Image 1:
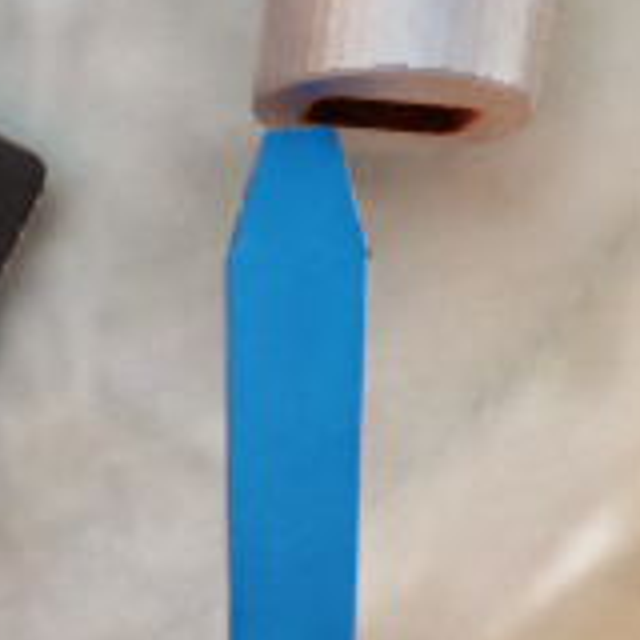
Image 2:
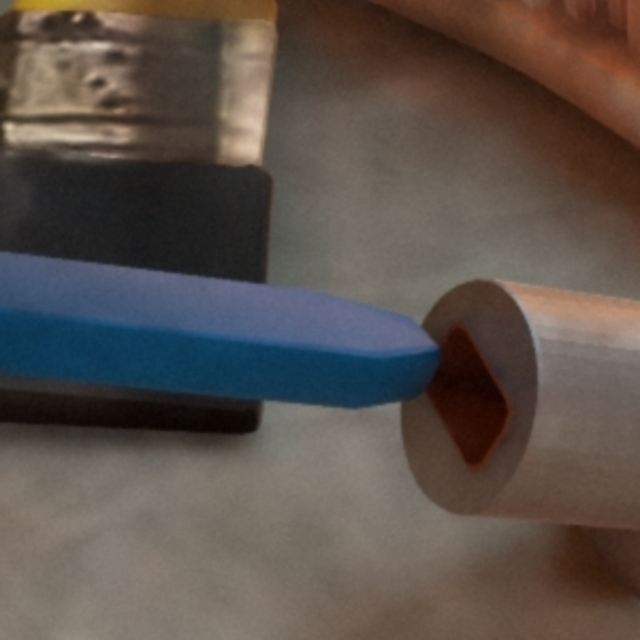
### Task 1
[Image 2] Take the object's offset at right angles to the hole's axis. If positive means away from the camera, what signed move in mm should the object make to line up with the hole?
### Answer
-8.9 mm
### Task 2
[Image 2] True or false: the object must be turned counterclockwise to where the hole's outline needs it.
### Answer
False
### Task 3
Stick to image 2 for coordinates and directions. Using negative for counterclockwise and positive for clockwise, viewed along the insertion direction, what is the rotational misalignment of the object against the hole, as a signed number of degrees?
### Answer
-7°
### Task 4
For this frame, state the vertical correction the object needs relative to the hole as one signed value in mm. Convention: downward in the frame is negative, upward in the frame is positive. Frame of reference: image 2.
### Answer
-4.0 mm
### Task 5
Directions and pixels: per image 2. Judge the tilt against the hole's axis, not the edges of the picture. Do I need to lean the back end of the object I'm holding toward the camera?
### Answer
No.
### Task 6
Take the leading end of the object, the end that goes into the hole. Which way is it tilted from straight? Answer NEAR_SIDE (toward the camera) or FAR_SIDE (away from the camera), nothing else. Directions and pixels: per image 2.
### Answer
FAR_SIDE
